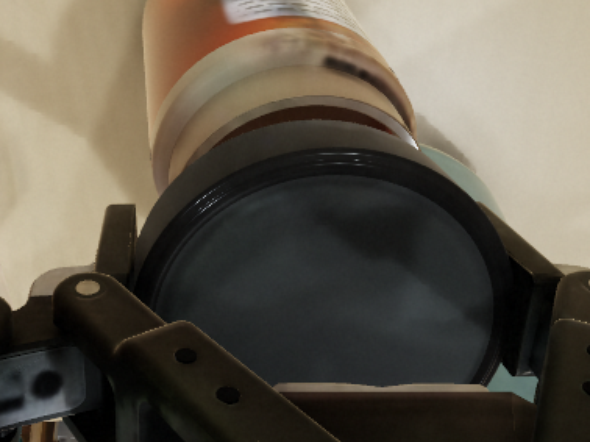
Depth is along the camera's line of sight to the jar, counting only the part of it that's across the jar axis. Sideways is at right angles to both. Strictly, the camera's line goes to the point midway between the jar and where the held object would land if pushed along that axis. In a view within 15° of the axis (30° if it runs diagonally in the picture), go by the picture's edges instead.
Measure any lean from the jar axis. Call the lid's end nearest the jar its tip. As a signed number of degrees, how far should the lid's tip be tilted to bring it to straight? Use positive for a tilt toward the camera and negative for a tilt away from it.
+14°
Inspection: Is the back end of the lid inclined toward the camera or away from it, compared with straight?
The back end is inclined 14° toward the camera.
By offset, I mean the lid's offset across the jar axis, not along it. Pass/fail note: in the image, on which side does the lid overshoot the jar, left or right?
Left
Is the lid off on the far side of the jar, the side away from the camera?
No
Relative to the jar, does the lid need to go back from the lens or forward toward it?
Back from the lens, 8.2 mm.
